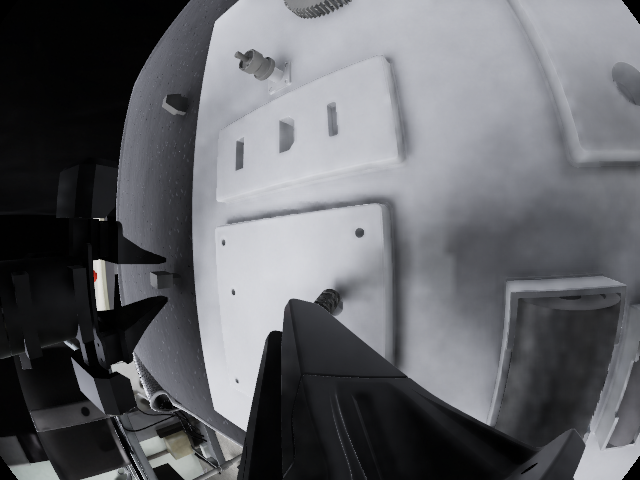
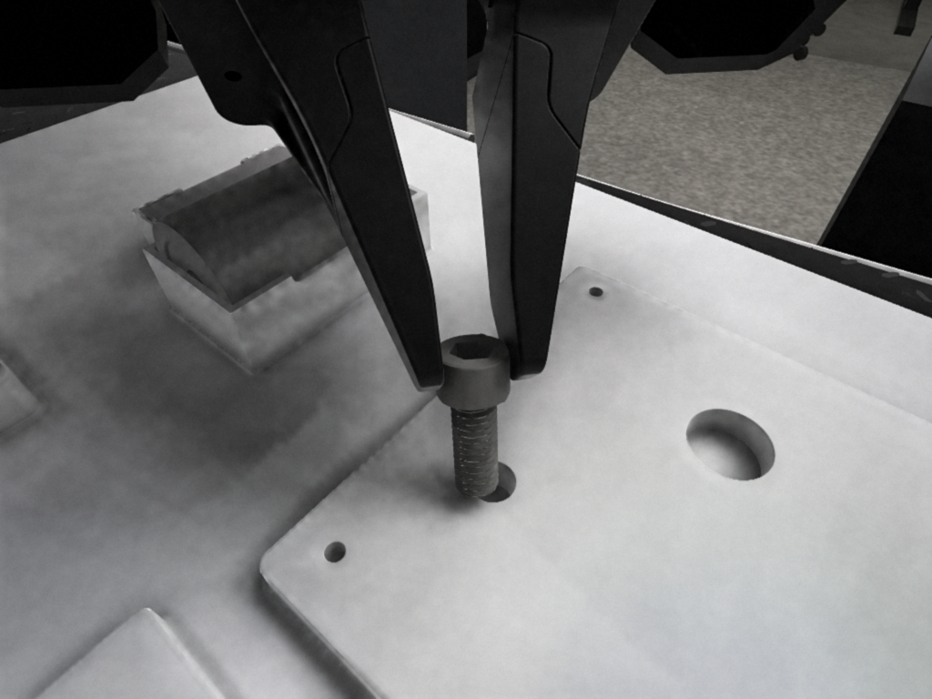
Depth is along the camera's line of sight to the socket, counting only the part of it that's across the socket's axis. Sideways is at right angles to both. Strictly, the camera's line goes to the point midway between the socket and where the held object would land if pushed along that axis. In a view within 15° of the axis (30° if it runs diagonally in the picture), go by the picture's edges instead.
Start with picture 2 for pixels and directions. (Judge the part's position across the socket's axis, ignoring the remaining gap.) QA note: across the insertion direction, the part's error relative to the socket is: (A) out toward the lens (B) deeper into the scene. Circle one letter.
A
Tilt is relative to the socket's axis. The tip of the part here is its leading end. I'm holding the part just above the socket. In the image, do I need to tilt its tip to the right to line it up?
No
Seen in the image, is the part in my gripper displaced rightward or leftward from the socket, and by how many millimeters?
Leftward, 3.0 mm
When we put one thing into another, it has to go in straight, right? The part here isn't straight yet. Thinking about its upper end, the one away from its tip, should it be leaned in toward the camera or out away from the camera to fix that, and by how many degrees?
In toward the camera, 19.7 degrees.
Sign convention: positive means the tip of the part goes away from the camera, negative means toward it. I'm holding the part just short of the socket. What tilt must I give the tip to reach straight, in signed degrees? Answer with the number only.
19.7
